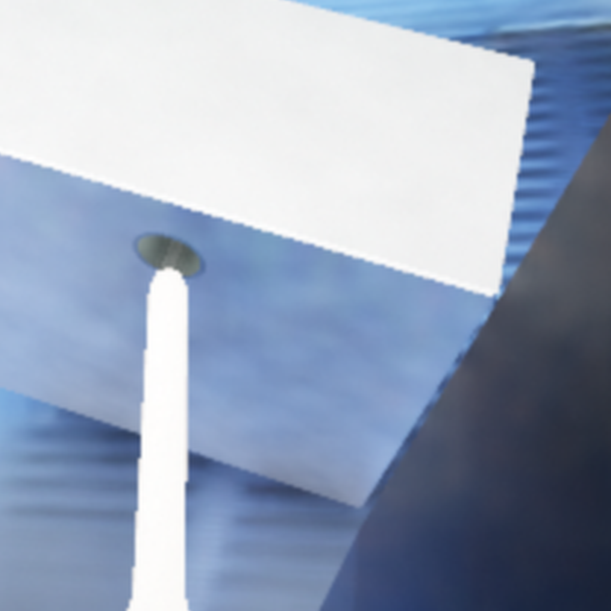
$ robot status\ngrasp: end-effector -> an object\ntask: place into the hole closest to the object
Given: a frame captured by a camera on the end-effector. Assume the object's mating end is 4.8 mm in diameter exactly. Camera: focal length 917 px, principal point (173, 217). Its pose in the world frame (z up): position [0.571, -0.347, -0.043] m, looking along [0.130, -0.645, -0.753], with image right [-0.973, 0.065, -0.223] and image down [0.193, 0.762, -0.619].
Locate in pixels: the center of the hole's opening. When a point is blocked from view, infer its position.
(169, 256)

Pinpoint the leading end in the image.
(168, 276)

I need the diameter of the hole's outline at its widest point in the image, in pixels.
67 px

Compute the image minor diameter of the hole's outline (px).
34 px

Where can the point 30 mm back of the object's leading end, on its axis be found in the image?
(161, 516)

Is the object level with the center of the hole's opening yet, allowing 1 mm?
Yes

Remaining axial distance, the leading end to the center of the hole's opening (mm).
0.7 mm

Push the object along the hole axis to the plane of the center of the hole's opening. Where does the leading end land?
(170, 271)

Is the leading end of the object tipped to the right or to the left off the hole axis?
Left

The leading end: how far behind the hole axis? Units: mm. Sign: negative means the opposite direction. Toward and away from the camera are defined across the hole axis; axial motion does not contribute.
3.5

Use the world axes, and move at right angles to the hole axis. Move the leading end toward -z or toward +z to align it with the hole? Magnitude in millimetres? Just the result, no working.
+z, 3.5 mm

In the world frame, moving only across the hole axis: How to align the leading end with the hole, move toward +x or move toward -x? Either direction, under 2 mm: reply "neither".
neither

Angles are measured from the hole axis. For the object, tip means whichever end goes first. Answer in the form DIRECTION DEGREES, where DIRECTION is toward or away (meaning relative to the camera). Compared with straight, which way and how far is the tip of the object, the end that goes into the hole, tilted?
away 4

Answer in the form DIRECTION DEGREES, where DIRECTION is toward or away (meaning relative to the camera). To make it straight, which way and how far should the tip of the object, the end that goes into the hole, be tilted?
toward 4

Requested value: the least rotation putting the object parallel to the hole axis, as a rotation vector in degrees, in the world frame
[3, -1, -17]

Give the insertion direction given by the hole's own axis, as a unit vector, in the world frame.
[-0.39, -0.92, 0.00]
